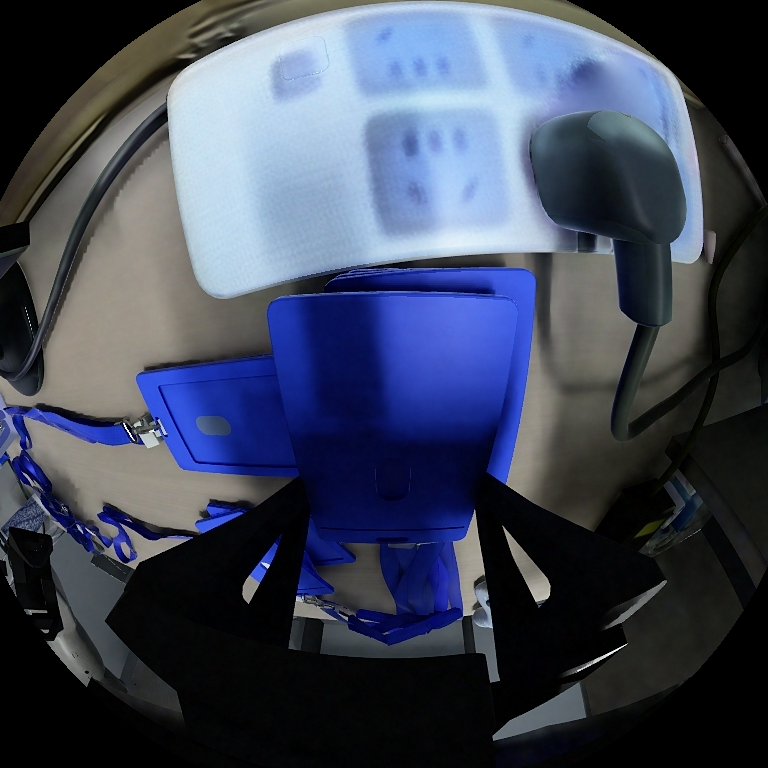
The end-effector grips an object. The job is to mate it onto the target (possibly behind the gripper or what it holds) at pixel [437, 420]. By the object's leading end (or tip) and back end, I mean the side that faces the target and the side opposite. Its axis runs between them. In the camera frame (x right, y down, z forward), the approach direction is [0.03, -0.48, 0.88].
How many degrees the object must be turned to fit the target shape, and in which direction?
5.0° counterclockwise
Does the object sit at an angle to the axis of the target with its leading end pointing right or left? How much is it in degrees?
left, 0.9 degrees
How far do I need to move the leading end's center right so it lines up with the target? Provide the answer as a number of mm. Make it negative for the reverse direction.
17
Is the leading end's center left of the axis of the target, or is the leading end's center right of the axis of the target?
left
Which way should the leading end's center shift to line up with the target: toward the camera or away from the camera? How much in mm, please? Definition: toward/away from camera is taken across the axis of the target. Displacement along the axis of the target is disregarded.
toward, 2 mm
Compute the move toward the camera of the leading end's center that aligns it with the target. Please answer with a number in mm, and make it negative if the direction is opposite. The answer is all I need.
2
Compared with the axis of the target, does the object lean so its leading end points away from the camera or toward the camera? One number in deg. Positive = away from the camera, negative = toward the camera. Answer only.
0.8
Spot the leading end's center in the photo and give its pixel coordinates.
(393, 452)
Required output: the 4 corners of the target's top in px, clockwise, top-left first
(319, 280), (537, 268), (502, 500), (366, 512)
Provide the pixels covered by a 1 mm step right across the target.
2.6
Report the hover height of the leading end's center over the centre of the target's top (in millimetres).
13 mm
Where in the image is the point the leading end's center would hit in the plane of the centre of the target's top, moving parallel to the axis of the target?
(393, 430)
